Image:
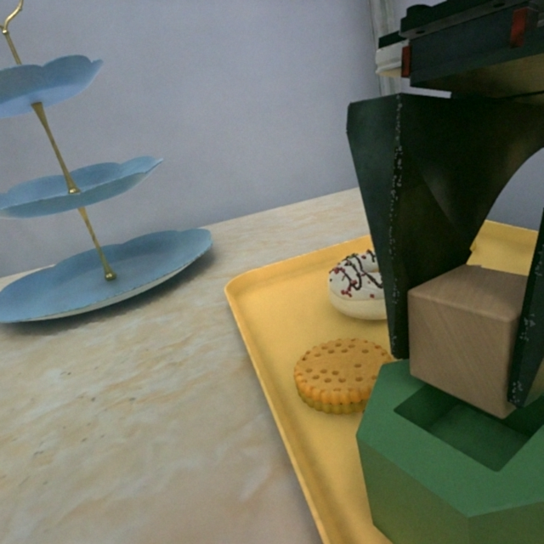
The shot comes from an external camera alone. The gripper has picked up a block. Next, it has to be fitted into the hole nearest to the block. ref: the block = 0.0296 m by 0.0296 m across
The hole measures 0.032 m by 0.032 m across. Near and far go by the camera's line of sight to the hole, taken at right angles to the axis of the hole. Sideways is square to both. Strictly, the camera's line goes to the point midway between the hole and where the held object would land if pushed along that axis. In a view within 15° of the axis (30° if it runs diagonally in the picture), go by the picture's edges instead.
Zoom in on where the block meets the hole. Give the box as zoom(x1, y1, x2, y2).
zoom(224, 224, 544, 544)
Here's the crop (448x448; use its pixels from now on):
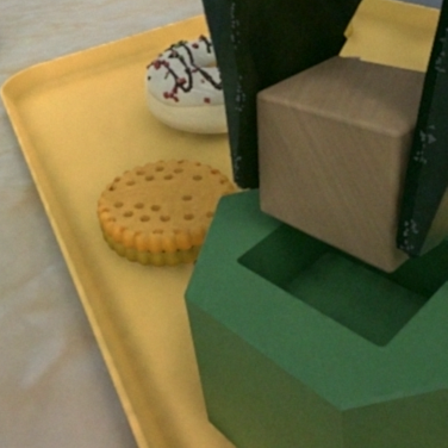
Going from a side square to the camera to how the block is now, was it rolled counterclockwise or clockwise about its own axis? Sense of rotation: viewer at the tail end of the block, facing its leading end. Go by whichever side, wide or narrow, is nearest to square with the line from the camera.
Clockwise
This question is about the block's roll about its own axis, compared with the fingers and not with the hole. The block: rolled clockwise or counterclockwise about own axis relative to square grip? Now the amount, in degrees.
1° clockwise
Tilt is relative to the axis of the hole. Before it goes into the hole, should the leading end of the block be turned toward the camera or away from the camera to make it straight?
away
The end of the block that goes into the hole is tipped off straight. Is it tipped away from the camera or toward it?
toward
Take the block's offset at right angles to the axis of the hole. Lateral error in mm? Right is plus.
2.5 mm
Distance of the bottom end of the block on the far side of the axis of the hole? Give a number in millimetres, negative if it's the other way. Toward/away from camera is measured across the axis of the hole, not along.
+11.8
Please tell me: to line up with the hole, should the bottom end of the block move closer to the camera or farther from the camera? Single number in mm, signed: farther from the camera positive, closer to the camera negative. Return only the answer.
-11.8
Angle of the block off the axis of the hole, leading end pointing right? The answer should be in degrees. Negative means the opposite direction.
-4
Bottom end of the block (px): (358, 211)
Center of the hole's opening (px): (347, 256)
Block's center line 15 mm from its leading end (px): (360, 150)
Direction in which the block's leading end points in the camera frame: [0.14, 0.94, 0.32]
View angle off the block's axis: 57°
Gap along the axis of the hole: 2.7 mm
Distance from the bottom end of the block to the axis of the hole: 12.0 mm
